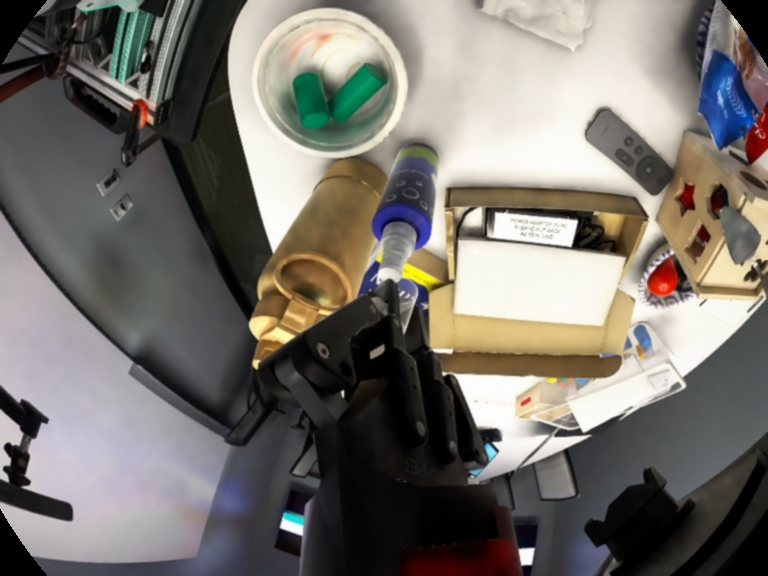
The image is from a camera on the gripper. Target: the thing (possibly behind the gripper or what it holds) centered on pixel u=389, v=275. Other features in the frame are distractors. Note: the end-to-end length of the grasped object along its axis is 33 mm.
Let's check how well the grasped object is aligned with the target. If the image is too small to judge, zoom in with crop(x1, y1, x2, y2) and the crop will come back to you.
crop(360, 220, 460, 320)
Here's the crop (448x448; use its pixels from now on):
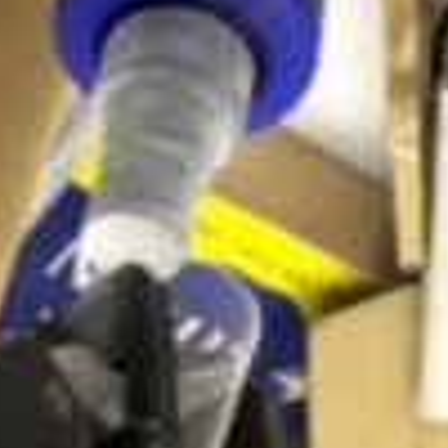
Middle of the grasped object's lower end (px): (169, 312)
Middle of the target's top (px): (133, 248)
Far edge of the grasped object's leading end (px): (154, 370)
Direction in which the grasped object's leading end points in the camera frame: [0.21, -0.70, 0.68]
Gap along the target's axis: 17.1 mm
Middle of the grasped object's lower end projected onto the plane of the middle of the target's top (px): (188, 230)
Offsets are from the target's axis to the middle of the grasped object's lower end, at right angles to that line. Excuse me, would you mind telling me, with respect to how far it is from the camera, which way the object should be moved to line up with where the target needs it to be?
Farther from the camera
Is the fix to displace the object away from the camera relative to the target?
Yes
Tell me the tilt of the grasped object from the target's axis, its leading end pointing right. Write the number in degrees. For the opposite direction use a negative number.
+1
